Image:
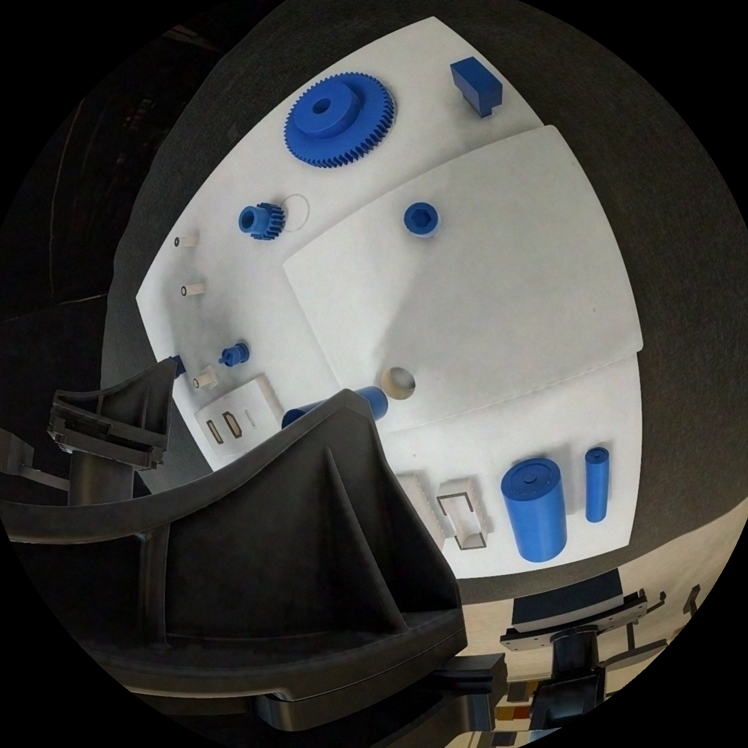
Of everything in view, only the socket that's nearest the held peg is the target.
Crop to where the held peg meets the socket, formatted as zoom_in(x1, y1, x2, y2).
zoom_in(340, 340, 440, 440)
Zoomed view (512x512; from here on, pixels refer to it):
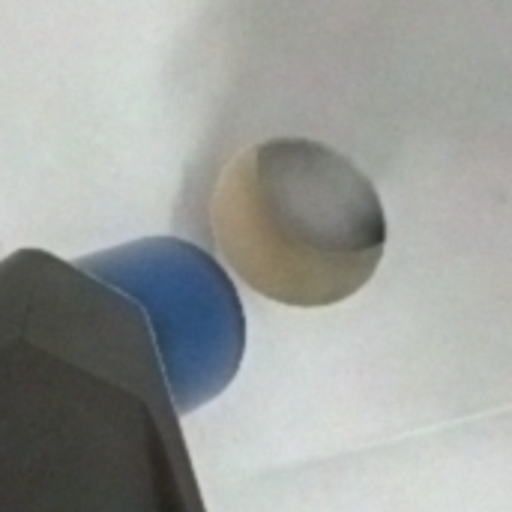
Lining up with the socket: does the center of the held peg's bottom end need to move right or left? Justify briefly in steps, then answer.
Leading end at (167, 322), socket at (296, 224)
Gap along the axis ≈ 12.2 mm
Pushed straight in, it lands at (213, 269)
Its miss has a component of 82.5 px left
Scale that way ≈ 10.15 px/mm
Offset = 82.5 / 10.15 = 8.1 mm
Answer: Right
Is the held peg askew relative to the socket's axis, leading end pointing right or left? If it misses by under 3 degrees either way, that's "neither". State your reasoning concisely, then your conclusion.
Leading end at (167, 322)
10 mm back along its center line: (110, 347)
If it were straight, that would be at (123, 373)
The difference has a component of 14.0 px left
At about 11.26 px/mm, that's 14.0 / 11.26 = 1.2 mm
Its rear end leans asin(1.2 / 10) = 7° that way, so its leading end points right
Answer: Right
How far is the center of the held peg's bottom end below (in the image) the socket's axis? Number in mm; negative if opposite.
6.0
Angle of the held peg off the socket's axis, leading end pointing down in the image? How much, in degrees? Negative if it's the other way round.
12
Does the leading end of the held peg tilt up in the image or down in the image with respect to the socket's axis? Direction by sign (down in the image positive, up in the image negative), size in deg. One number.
12
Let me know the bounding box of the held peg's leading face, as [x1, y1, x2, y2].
[90, 234, 248, 409]
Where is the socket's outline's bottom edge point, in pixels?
(293, 306)
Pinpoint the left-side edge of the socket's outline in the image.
(211, 211)
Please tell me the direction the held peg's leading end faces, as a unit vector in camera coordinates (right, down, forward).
[0.47, -0.11, 0.88]
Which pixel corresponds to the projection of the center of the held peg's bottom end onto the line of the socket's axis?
(255, 275)
